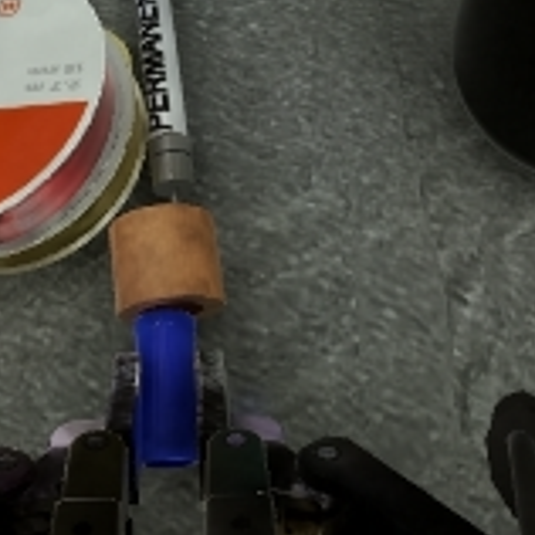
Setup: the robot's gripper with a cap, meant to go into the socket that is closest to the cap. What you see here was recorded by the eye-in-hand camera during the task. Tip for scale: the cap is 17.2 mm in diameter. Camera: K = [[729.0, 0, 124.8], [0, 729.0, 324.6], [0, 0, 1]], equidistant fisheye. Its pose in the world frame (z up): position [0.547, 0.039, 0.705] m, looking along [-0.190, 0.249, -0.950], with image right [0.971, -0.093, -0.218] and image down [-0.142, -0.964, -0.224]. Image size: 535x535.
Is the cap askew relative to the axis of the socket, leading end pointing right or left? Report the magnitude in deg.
right, 3.9°

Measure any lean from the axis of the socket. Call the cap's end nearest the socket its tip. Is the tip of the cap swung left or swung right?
It's swung right.

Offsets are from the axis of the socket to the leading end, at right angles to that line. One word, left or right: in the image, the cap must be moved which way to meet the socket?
right

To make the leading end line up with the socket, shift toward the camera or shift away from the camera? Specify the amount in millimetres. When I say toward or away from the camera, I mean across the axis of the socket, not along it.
Can't tell exactly from this view: somewhere between 11.0 mm toward and 4.0 mm away. A closer look or another angle would help.

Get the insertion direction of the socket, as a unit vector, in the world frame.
[0.00, 1.00, 0.00]

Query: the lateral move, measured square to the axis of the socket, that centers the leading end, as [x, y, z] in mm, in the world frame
[2.3, 0.0, 1.6]

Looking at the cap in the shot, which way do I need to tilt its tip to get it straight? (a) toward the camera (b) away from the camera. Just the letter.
a

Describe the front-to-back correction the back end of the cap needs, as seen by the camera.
Leaning away from the camera
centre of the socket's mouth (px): (171, 311)
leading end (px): (164, 319)
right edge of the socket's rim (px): (204, 308)
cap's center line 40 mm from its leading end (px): (169, 462)
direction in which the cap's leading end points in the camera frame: [-0.02, -0.94, 0.33]
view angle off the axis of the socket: 74.9°
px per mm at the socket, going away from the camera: 0.9
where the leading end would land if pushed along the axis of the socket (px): (164, 314)
